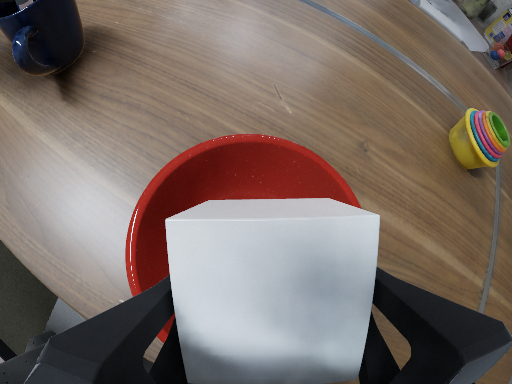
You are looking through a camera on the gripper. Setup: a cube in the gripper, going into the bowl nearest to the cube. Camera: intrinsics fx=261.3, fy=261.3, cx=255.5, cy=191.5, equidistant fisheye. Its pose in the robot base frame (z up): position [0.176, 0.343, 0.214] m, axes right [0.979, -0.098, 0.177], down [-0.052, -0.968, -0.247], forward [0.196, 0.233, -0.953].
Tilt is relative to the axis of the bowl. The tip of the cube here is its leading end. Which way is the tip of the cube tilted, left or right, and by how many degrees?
Right, 11.3 degrees

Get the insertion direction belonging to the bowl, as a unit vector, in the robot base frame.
[0.00, 0.00, -1.00]

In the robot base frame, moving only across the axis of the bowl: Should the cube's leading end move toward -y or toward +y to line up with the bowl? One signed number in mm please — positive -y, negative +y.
-1.6

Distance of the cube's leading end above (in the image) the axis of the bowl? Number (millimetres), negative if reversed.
-1.3

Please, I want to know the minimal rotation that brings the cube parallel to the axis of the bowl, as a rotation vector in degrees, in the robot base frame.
[-17, 13, 0]

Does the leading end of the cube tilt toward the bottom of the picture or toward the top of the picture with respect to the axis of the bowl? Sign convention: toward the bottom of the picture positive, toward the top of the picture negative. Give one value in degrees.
-17.8

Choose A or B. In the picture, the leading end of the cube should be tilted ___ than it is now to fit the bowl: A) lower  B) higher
A
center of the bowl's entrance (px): (258, 255)
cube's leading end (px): (269, 257)
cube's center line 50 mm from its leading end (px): (272, 297)
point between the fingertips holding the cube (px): (271, 268)
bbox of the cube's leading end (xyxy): [208, 197, 329, 308]
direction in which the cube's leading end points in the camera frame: [0.03, -0.06, 1.00]

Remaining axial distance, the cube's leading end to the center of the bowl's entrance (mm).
Hard to tell from nearly end-on: about 14 to 31 mm. A side view would help.
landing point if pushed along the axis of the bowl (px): (262, 257)
